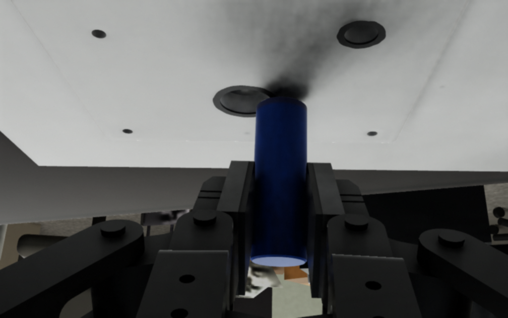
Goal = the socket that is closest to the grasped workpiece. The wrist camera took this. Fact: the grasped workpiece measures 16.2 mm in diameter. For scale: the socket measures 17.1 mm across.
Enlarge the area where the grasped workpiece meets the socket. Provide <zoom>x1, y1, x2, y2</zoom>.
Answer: <zoom>140, 40, 410, 310</zoom>
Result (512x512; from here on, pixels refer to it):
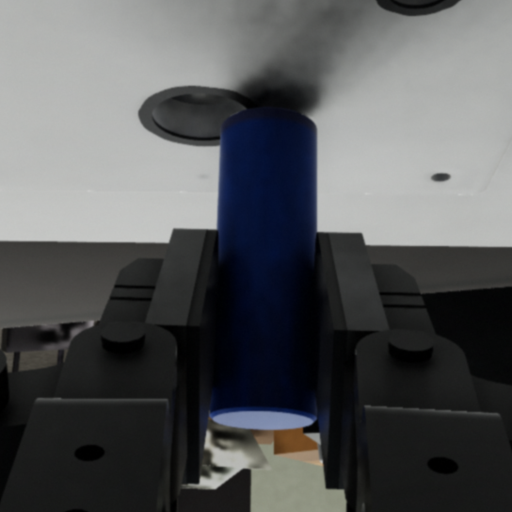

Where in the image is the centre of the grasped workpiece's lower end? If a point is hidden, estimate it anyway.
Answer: (268, 128)

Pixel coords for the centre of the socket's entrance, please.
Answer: (201, 118)

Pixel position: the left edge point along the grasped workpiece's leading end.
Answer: (220, 126)

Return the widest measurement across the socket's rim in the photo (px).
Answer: 100

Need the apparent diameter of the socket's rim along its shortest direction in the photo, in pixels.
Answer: 47

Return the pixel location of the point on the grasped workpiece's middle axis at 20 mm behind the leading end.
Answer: (266, 240)

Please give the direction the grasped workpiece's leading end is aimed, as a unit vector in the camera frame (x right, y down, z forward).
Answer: [0.04, -0.93, 0.36]

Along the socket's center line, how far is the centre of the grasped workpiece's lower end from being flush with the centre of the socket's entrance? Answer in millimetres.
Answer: 3.8 mm

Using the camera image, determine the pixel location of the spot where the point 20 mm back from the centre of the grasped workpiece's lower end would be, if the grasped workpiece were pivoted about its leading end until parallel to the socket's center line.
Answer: (268, 239)

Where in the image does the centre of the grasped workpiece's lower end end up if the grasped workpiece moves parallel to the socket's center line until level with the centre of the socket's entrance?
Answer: (268, 108)

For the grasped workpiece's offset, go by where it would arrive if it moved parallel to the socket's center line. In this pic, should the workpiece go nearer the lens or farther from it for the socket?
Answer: Farther

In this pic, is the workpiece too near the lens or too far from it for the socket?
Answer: Too near

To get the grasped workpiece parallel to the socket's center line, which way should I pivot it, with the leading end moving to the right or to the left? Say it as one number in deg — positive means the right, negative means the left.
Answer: -1
